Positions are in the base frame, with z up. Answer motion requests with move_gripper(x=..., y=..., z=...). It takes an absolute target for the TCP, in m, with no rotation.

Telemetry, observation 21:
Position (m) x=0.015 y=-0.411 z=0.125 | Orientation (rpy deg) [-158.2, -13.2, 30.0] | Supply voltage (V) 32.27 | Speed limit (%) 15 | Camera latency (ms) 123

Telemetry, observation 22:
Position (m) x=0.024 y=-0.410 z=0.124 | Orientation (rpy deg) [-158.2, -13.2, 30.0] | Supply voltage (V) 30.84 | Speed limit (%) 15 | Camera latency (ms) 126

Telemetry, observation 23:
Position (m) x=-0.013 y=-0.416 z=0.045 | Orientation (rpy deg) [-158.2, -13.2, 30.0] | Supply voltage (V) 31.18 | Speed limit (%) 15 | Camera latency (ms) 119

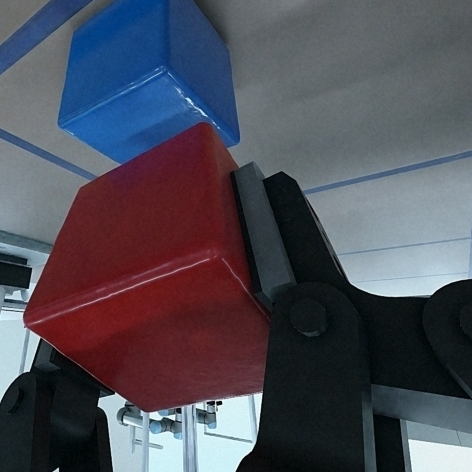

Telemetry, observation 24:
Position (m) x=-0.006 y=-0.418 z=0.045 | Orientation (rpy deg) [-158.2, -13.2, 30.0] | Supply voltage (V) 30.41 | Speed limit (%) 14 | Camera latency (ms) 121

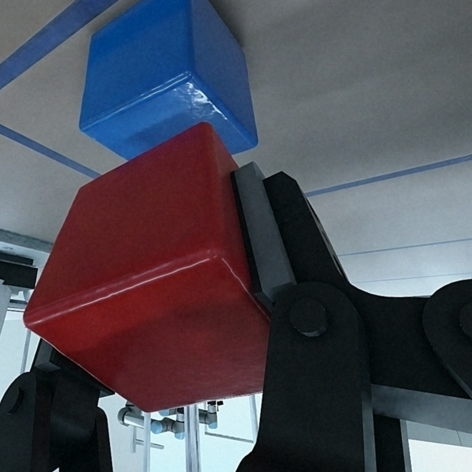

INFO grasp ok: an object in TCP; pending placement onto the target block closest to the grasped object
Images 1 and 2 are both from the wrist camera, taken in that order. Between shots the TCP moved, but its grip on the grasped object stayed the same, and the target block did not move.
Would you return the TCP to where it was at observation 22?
move_gripper(x=0.024, y=-0.410, z=0.124)
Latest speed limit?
14%
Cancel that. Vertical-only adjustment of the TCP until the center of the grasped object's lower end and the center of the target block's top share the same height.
move_gripper(x=-0.006, y=-0.418, z=0.019)
